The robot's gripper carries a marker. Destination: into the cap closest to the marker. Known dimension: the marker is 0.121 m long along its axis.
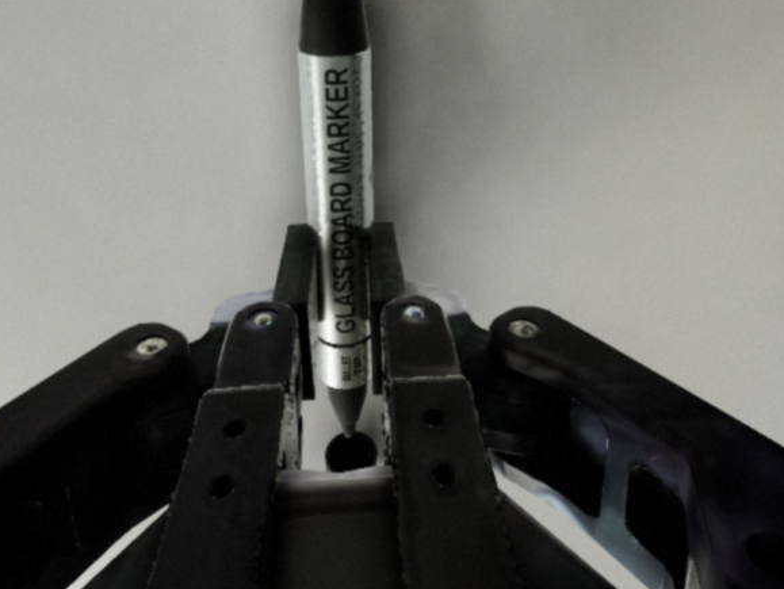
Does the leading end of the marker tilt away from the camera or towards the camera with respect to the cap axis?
Towards
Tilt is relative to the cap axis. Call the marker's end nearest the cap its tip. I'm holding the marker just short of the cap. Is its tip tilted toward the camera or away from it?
Toward the camera.
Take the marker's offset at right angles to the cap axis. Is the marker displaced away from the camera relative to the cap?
No
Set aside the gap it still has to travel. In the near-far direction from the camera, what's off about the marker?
It's too near the camera.
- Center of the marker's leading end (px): [348, 435]
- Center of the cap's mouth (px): [351, 453]
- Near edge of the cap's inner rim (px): [352, 475]
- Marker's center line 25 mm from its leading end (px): [346, 362]
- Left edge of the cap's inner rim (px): [328, 455]
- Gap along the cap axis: 0.0177 m
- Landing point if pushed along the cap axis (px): [351, 480]
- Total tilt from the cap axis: 3°
